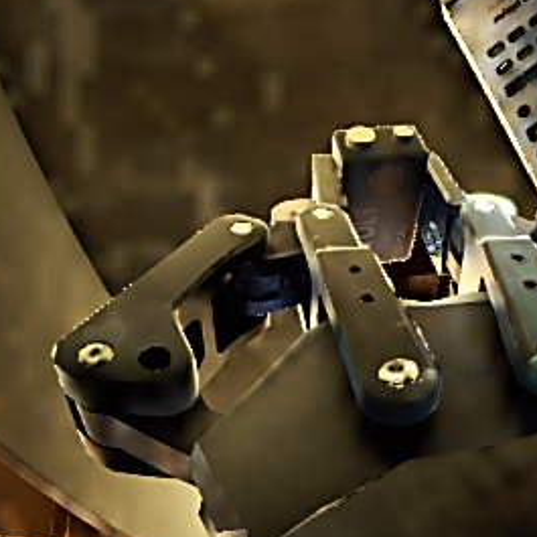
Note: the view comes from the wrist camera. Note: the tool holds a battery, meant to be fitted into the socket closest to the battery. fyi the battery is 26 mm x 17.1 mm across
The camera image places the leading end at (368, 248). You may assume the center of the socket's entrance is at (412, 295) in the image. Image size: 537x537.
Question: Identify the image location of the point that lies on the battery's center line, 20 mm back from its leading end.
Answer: (373, 205)
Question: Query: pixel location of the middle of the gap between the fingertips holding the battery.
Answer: (374, 183)
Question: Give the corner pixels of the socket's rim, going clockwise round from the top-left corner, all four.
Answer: (369, 281), (440, 272), (456, 309), (382, 320)
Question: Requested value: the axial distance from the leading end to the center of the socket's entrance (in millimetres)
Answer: 18.6
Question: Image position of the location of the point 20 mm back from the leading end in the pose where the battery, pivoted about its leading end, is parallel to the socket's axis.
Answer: (374, 203)
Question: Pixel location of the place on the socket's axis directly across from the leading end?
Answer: (421, 259)
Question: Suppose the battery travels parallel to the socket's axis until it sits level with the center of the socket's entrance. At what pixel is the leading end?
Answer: (362, 284)
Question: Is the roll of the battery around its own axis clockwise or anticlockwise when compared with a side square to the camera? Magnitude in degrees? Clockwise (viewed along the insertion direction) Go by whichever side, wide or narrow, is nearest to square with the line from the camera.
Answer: 19 deg anticlockwise
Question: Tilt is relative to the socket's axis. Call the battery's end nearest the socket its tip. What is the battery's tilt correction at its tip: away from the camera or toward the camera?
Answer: The tip needs 3° toward the camera.
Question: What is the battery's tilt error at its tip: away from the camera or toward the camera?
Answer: The tip is off by 3° away from the camera.
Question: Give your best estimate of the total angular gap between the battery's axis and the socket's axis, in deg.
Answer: 3
